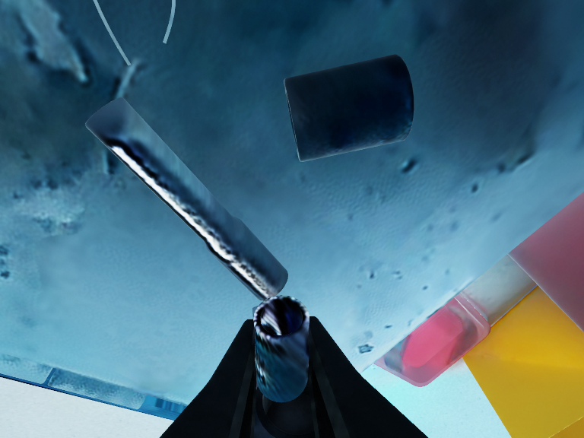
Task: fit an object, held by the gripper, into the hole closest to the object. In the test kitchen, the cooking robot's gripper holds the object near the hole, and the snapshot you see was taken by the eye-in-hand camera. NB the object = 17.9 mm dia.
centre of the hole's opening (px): (296,397)
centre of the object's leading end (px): (282,375)
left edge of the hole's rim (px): (262,396)
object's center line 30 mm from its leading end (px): (281,321)
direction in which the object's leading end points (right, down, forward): [-0.01, 0.83, 0.56]
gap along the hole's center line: 3.0 mm
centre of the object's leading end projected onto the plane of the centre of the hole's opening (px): (282,380)
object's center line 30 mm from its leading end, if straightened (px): (281,315)
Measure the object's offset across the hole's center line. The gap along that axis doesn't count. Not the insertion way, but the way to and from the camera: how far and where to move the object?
5.7 mm closer to the camera
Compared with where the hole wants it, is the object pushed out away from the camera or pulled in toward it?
Pushed out
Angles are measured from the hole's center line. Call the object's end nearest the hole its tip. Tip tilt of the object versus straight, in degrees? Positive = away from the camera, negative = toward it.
+4°
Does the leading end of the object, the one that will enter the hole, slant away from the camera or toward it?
away
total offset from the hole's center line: 7.6 mm
